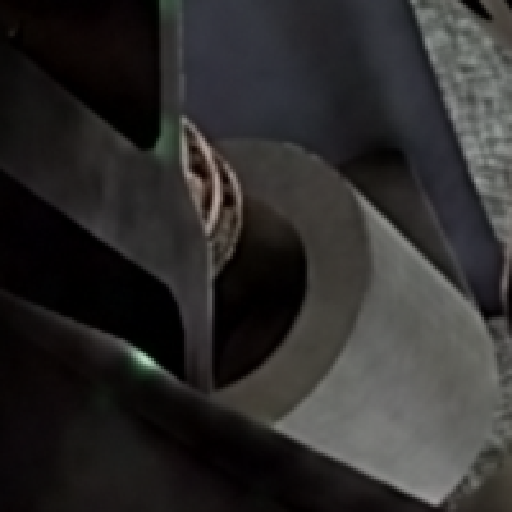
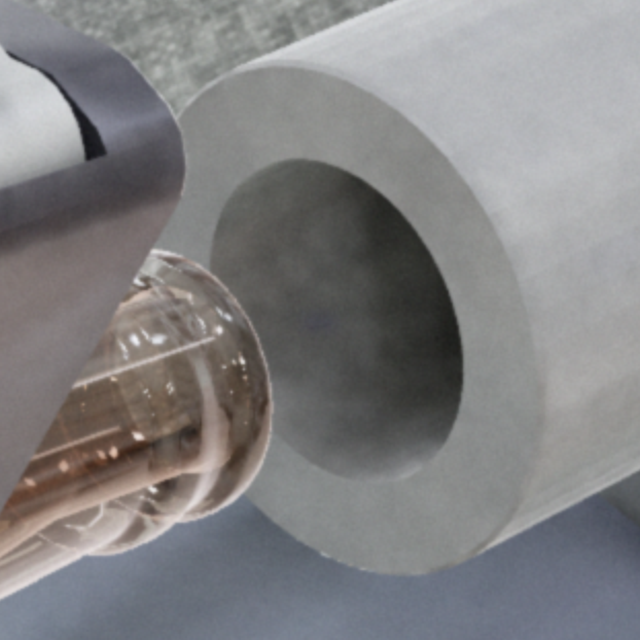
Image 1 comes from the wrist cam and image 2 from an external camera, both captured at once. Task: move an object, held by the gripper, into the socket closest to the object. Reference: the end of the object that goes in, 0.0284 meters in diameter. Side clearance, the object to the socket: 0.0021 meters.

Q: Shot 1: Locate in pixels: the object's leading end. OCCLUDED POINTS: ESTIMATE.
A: (159, 228)
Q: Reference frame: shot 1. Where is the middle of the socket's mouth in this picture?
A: (204, 292)
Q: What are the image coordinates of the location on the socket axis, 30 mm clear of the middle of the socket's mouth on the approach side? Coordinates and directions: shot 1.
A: (99, 212)
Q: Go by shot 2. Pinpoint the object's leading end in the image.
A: (181, 378)
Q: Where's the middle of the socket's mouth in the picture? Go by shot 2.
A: (334, 321)
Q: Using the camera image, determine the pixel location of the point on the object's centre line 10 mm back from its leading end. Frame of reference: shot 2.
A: (107, 403)
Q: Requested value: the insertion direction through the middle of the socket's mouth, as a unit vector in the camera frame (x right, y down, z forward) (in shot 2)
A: [0.69, -0.31, 0.65]
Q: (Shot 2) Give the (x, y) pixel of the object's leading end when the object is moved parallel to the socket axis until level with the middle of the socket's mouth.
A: (309, 318)
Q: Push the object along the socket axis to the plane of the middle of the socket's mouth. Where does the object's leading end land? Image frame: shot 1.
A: (217, 275)
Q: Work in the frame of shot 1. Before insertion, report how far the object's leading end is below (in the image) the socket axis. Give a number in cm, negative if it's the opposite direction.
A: -0.33
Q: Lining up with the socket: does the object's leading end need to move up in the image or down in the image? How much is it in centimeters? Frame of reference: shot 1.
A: 0.33 cm down
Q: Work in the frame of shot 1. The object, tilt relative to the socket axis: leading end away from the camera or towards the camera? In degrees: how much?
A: 6 degrees away
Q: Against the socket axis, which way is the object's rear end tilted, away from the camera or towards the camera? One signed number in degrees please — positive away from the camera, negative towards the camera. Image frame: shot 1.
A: -6
